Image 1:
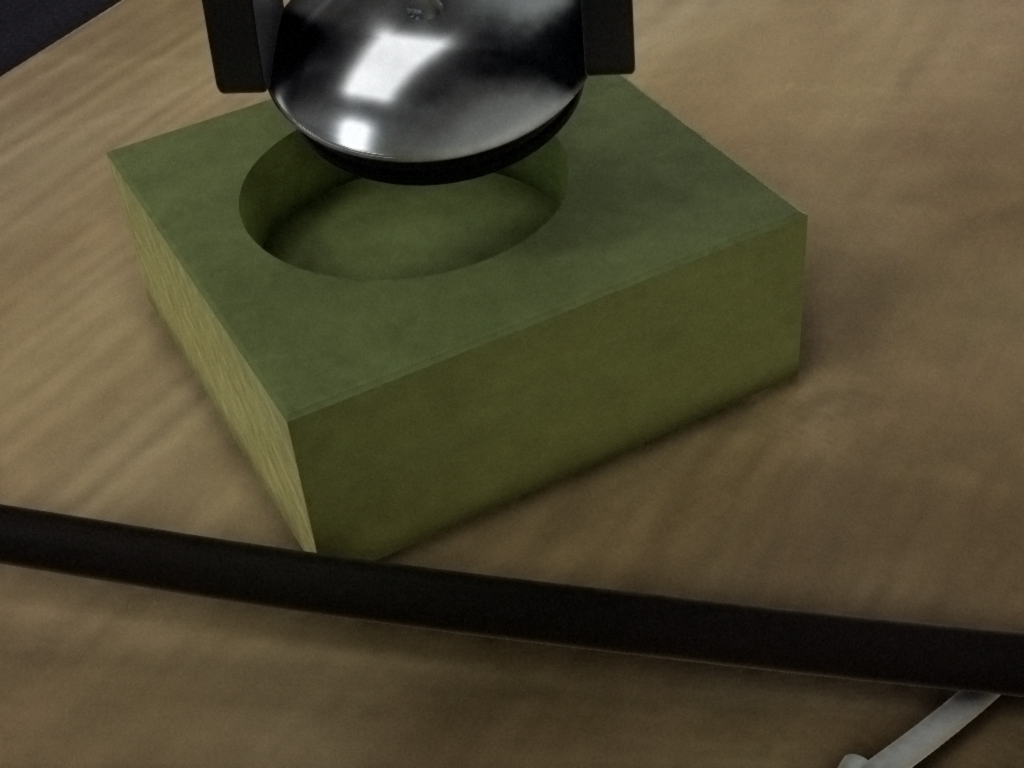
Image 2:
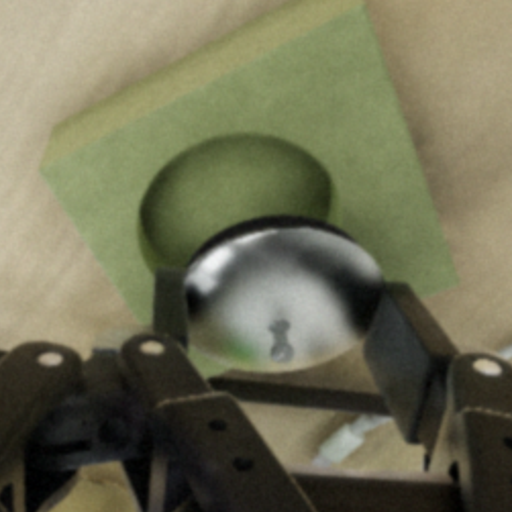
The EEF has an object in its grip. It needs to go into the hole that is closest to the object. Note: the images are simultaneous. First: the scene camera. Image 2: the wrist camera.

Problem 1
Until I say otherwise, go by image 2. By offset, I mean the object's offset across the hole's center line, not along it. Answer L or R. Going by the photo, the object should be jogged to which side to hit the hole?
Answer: L

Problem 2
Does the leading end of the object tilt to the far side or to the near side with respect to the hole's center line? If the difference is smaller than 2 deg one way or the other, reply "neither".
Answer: Near side

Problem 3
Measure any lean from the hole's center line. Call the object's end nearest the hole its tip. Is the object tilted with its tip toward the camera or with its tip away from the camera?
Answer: It's tilted 11° with its tip toward the camera.

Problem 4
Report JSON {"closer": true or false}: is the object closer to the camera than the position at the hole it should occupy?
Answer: {"closer": false}

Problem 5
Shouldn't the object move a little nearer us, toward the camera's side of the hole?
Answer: Yes
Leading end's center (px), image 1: (436, 80)
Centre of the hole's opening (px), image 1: (404, 180)
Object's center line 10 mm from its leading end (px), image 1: (428, 29)
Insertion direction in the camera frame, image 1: [0.08, 0.76, 0.64]
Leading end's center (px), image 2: (273, 285)
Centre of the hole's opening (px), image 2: (238, 229)
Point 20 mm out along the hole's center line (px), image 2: (244, 269)
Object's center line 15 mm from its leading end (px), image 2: (279, 330)
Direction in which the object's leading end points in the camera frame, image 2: [0.05, -0.73, 0.69]
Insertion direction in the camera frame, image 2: [0.05, -0.57, 0.82]
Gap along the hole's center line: 20.4 mm
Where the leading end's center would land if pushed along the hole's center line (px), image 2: (264, 244)
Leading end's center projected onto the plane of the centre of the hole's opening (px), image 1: (449, 192)

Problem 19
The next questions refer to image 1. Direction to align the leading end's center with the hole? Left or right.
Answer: Left

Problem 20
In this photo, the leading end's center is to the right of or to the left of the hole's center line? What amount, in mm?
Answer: 7.1 mm right

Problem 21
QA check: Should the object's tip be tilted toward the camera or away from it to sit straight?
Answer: The tip should be tilted 12° toward the camera.

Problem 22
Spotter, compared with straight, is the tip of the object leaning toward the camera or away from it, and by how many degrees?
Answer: Away from the camera, 12°
